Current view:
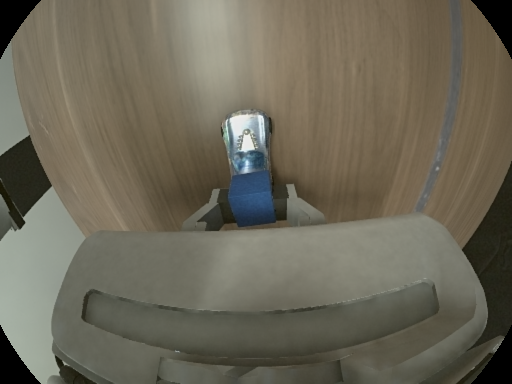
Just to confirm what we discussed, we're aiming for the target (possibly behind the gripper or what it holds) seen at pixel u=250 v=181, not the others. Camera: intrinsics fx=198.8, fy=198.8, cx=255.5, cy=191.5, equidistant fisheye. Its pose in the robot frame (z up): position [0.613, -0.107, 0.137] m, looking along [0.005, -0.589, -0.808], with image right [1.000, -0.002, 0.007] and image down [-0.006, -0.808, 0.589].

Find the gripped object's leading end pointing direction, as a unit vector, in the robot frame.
[0.01, 0.00, -1.00]
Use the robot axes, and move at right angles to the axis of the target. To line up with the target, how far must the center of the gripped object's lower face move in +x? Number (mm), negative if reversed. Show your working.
Move right ≈ -2.1 mm, along [1.00, -0.03, 0.00]
Move away from the camera ≈ -4.1 mm, along [-0.03, -1.00, 0.00]
x: -2.1 × 1.0 + -4.1 × -0.03 = -2.0 mm
Final answer: -2.0
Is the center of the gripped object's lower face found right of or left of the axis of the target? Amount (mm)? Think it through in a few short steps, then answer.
Leading end at (253, 187), target at (250, 181)
Gap along the axis ≈ 2.0 mm
Pushed straight on, it lands at (253, 185)
Its miss has a component of 3.0 px right
Scale that way ≈ 1.43 px/mm
Offset = 3.0 / 1.43 = 2.1 mm
Final answer: right, 2.1 mm
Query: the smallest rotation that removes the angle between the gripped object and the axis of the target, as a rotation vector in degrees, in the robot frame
[0, 0, 0]
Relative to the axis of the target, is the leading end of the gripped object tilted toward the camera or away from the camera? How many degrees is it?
0°
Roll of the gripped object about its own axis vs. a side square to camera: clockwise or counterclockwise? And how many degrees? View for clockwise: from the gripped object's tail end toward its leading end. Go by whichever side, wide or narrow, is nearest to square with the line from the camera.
counterclockwise, 12°
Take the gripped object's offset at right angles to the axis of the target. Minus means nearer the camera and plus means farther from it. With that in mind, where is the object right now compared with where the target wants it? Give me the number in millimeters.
+4.1 mm
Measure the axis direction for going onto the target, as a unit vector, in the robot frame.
[0.00, 0.00, -1.00]
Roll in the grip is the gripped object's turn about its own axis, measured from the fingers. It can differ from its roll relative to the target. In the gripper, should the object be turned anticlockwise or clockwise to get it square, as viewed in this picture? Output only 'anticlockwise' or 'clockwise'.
clockwise
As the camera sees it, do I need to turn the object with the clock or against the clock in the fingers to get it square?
with
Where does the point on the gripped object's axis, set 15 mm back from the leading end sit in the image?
(253, 201)
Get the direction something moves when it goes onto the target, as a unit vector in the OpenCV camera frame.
[-0.01, -0.59, 0.81]
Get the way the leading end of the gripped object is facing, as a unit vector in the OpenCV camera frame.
[0.00, -0.59, 0.81]
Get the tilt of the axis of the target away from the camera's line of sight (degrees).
33°
